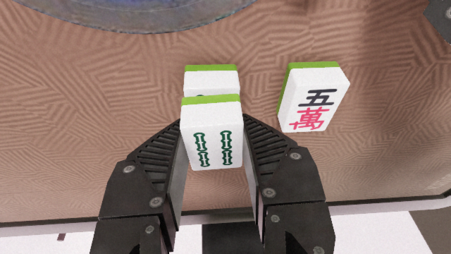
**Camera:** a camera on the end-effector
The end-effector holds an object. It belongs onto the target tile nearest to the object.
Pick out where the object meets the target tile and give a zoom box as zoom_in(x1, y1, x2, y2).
zoom_in(180, 70, 280, 170)
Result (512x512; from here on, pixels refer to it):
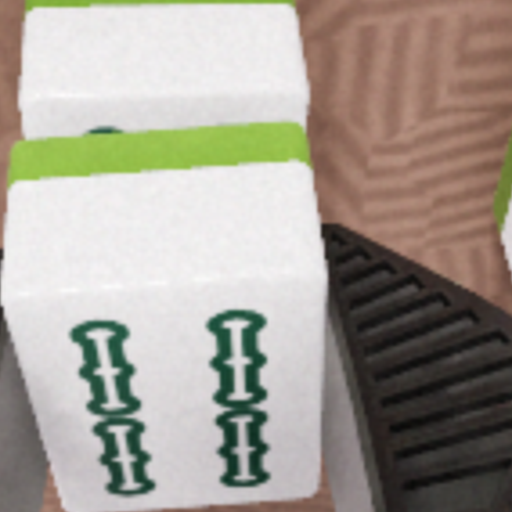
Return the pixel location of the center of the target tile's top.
(168, 231)
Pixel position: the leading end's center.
(172, 259)
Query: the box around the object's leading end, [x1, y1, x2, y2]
[7, 113, 305, 374]
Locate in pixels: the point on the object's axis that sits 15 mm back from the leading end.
(176, 347)
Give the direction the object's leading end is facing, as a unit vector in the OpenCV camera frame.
[-0.07, -0.77, 0.63]
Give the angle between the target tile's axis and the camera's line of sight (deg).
47
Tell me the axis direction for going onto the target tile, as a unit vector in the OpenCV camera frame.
[-0.07, -0.77, 0.63]
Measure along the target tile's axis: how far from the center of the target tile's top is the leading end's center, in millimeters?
3.5 mm
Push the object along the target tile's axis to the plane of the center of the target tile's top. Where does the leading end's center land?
(171, 240)
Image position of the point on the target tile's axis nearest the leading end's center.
(168, 250)
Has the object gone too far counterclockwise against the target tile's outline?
Yes
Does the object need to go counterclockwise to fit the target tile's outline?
No
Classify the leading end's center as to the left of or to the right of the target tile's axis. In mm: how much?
0.5 mm right
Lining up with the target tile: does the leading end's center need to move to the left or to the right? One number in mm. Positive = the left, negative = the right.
0.5
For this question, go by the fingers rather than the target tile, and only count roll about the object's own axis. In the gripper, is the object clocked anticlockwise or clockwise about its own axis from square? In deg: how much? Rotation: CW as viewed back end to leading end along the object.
0°
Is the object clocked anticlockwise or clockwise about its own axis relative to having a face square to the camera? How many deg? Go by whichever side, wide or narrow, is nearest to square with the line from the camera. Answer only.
3° anticlockwise
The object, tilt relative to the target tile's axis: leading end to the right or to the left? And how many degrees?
0°
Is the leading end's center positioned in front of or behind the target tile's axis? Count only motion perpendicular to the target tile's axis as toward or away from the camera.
behind
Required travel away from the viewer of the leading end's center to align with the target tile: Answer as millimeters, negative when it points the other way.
-1.8
